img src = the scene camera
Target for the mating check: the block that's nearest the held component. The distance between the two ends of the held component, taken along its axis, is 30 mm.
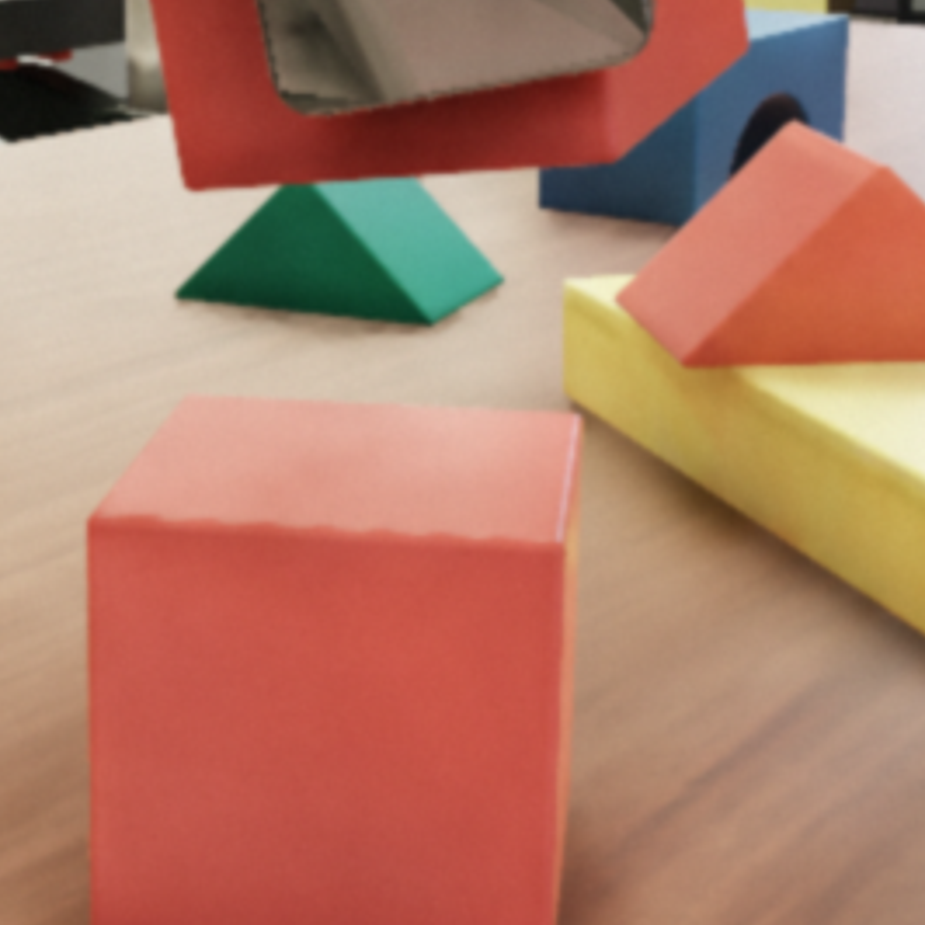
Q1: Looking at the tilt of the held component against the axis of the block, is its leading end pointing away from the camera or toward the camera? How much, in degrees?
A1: 2 deg away

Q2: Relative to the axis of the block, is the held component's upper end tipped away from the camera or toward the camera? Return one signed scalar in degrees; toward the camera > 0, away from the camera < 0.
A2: 2

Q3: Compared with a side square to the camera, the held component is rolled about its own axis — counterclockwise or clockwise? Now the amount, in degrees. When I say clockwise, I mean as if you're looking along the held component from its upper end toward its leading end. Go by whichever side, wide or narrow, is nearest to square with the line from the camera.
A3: 23 deg clockwise

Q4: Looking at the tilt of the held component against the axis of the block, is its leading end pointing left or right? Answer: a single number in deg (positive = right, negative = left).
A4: 10

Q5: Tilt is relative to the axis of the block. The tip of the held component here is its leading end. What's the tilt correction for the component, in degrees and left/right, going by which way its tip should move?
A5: 10° left

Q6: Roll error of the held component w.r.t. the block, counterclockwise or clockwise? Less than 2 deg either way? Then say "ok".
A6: Clockwise

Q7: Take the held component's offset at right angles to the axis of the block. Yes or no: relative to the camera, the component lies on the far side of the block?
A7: Yes

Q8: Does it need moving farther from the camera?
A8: No.

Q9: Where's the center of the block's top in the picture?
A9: [350, 458]

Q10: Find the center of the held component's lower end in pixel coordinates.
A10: [476, 121]

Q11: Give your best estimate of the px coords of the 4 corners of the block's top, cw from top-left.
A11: [180, 390], [584, 409], [566, 545], [82, 516]

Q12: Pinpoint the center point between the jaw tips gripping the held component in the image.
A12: [498, 31]

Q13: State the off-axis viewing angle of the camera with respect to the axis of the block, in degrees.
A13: 72

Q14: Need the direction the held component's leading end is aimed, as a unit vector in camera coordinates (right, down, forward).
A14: [0.19, 0.96, 0.21]

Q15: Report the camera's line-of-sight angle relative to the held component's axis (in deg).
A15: 79

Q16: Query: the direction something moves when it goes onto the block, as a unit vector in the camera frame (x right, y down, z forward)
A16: [0.02, 0.98, 0.20]

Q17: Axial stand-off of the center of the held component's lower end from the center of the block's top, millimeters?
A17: 22.8 mm

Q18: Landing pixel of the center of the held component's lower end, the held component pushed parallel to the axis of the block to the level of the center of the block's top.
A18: [472, 455]

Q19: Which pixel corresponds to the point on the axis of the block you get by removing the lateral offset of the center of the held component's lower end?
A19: [350, 124]
